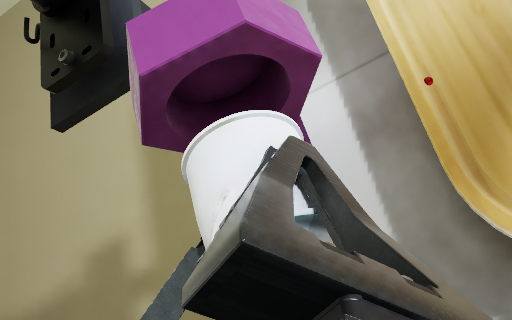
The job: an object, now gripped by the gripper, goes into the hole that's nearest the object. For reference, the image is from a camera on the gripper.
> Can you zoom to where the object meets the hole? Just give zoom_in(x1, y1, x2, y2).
zoom_in(100, 0, 330, 230)
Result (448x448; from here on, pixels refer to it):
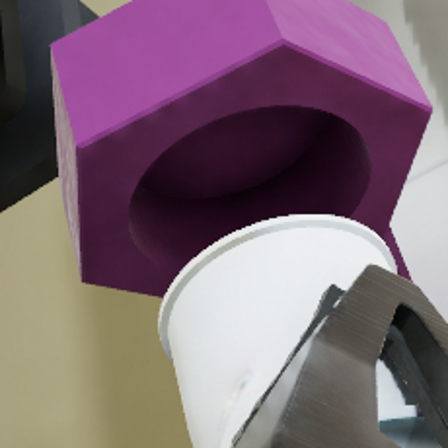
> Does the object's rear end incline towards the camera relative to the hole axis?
Yes
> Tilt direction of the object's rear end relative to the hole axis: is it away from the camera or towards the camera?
Towards
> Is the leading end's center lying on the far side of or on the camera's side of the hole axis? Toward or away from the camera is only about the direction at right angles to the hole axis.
Far side
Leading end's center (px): [279, 304]
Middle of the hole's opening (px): [253, 200]
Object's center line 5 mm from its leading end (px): [286, 323]
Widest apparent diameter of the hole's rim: 253 px
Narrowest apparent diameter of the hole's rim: 157 px
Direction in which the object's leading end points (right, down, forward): [-0.29, -0.73, 0.61]
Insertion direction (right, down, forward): [-0.31, -0.81, 0.50]
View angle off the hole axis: 52°
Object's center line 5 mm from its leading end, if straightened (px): [286, 325]
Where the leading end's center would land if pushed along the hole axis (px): [247, 217]
